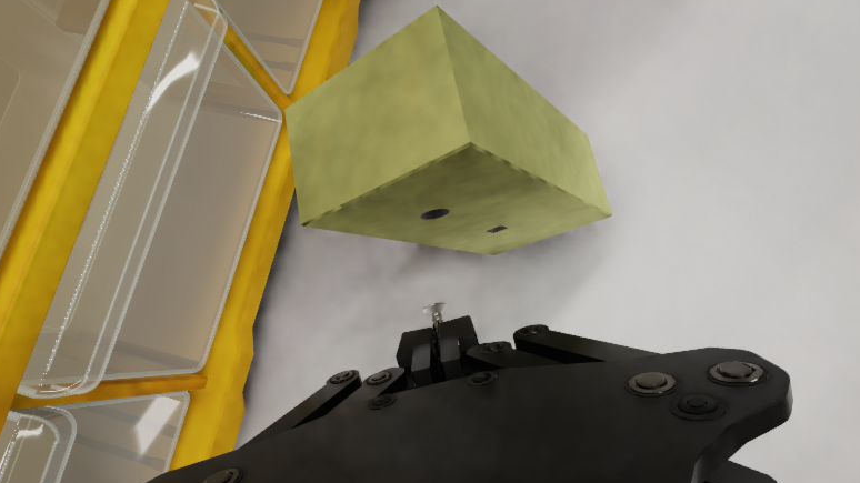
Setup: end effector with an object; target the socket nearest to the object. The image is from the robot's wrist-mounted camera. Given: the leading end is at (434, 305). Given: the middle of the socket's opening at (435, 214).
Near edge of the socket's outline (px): (434, 209)
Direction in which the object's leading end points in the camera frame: [-0.21, -0.91, 0.35]
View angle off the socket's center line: 73°
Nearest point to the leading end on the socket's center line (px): (453, 300)
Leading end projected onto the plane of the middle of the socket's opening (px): (417, 220)

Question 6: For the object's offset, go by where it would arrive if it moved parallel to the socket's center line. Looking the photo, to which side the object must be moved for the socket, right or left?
Right

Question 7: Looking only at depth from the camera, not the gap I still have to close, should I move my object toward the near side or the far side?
Toward the near side.

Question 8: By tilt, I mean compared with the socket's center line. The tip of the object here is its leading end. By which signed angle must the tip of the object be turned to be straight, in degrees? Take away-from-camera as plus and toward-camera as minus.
-6°

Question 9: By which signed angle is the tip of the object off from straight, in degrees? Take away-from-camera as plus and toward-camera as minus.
+6°
